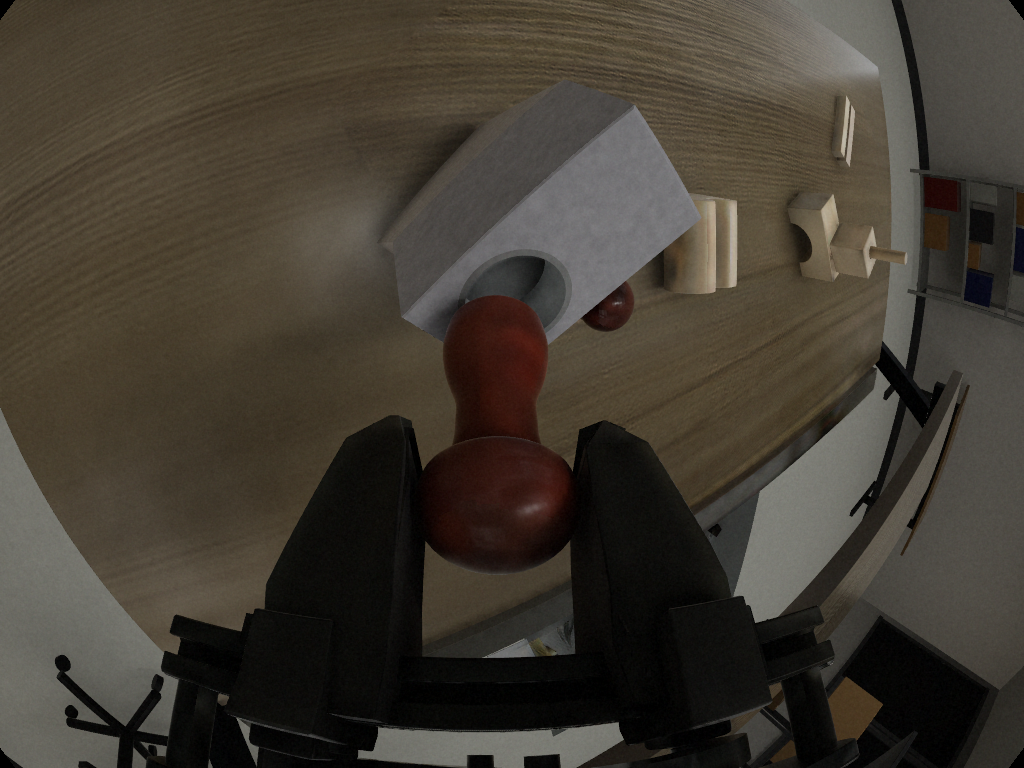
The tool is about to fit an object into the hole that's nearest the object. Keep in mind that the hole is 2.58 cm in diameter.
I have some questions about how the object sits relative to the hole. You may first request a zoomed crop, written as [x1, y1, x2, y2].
[330, 90, 830, 590]
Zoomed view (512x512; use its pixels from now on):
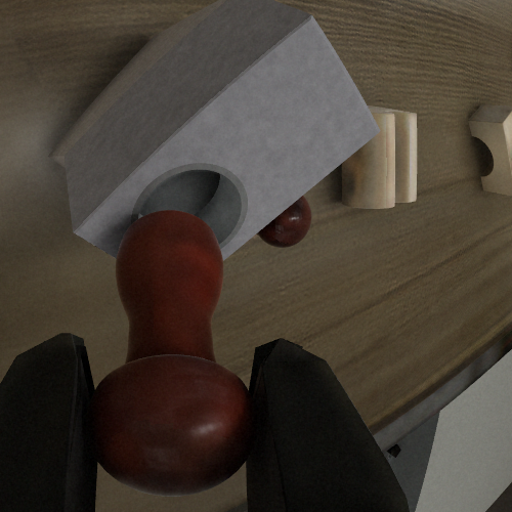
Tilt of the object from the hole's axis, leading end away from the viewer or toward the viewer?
away
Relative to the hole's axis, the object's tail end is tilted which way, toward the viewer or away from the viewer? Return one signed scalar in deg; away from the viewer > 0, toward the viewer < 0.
-7
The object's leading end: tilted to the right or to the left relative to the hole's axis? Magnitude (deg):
right, 12°
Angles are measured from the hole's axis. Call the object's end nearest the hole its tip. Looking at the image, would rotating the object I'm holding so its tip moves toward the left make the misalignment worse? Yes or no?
No
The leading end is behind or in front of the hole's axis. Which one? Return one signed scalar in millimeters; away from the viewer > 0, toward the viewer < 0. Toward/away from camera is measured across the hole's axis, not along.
2.9
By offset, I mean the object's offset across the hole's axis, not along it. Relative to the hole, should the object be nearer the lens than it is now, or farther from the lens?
Nearer
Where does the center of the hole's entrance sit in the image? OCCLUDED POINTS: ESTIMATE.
(191, 216)
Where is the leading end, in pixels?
(169, 250)
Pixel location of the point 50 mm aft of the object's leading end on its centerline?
(171, 442)
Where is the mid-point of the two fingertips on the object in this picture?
(170, 370)
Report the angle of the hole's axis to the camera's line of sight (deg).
39°
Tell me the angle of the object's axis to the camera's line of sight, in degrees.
37°
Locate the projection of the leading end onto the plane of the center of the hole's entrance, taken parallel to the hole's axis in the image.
(164, 238)
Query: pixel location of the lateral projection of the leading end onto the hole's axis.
(196, 227)
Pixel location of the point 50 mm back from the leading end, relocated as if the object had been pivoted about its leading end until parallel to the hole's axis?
(242, 439)
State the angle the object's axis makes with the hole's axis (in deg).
14°
